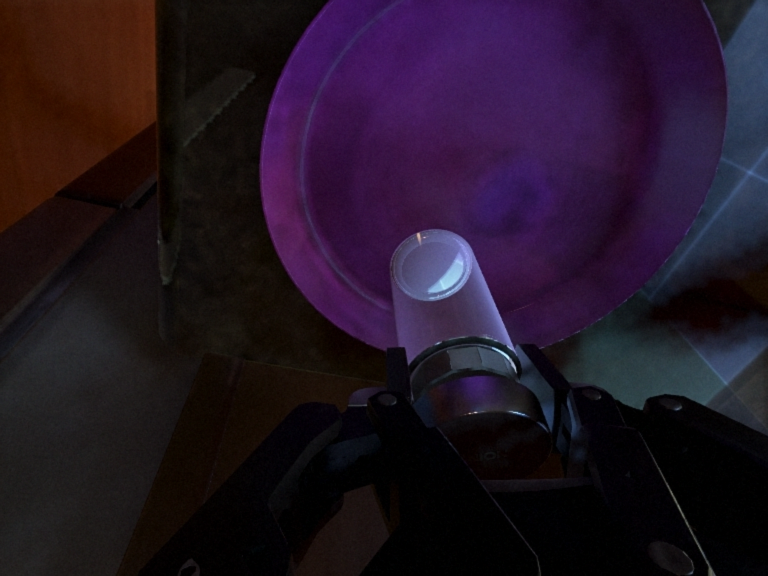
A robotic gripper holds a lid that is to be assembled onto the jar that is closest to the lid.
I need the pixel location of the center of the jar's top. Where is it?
(468, 405)

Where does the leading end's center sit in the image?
(472, 420)

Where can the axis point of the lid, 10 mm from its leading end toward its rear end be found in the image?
(478, 448)

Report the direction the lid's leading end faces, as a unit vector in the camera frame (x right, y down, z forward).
[-0.03, -0.61, 0.79]

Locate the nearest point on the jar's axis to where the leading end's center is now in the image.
(473, 424)

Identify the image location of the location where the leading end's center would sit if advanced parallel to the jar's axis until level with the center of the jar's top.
(467, 401)

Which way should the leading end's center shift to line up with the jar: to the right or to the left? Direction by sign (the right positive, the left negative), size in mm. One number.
0.0

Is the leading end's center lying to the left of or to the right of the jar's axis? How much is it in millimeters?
0.0 mm

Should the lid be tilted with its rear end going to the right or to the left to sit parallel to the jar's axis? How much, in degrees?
right, 2 deg

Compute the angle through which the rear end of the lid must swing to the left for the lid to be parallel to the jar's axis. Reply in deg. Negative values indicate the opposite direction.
-2

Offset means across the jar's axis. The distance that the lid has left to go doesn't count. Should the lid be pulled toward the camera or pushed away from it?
pushed

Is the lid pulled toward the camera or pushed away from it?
pulled

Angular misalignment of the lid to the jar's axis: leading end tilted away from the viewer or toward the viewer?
toward

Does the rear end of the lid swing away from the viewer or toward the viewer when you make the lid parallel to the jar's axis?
toward
